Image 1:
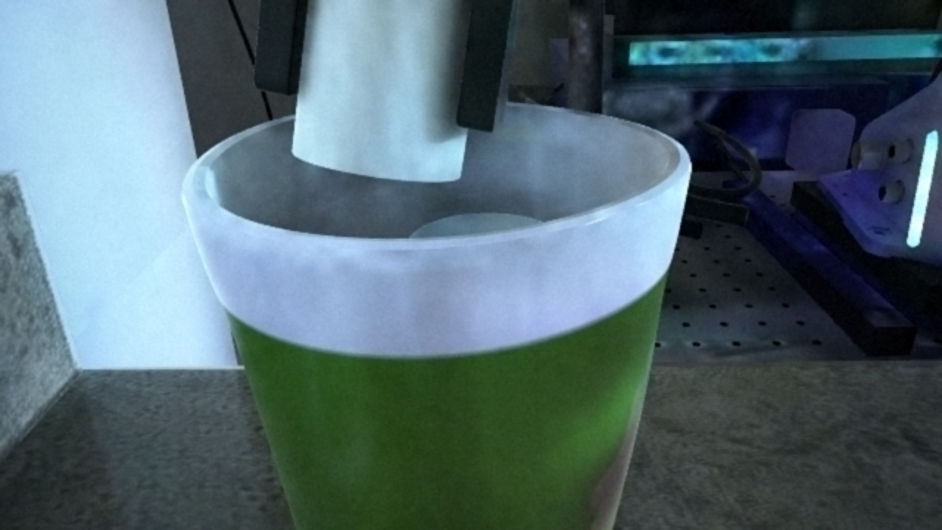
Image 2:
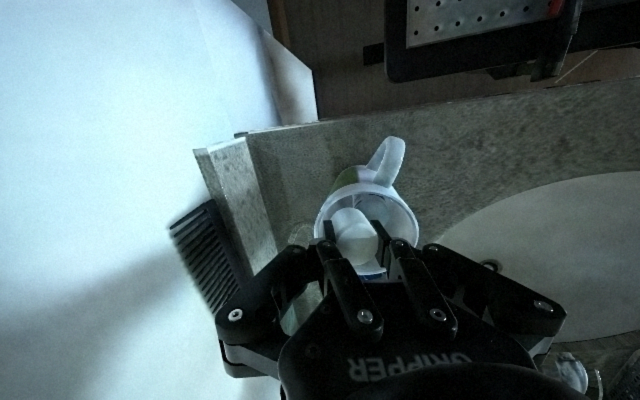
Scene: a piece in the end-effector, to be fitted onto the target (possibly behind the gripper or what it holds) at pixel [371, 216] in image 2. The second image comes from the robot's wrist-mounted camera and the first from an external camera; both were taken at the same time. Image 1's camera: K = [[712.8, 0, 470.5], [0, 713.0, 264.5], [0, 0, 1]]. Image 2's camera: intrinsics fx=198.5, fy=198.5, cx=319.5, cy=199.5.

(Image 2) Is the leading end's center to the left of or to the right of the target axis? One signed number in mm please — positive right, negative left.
-22.1
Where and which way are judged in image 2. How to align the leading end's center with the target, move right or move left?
right
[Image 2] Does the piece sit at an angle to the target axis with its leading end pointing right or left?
left
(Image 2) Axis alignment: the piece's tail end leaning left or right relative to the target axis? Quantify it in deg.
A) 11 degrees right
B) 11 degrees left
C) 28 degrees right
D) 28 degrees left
A
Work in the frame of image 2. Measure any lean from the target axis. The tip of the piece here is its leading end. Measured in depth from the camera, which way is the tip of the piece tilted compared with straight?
Away from the camera
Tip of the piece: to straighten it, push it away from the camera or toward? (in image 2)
Toward
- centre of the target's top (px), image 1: (486, 239)
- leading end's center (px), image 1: (377, 164)
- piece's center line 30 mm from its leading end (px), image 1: (397, 12)
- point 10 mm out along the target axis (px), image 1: (485, 194)
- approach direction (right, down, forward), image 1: [0.02, 0.90, 0.43]
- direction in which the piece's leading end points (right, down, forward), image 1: [-0.16, 0.95, 0.26]
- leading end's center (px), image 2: (347, 225)
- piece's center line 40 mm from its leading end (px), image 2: (356, 245)
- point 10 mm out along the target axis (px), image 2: (372, 221)
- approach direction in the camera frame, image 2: [0.14, -0.43, 0.89]
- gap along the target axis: 16.6 mm
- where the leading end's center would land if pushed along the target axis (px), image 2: (348, 216)
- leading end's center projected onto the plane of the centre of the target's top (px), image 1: (383, 237)
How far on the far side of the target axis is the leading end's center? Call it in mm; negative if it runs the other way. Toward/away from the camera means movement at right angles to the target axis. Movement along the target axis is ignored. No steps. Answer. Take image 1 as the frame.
3.4
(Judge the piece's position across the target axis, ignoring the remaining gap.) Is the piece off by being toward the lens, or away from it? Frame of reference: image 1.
Away from the lens, 3.4 mm.
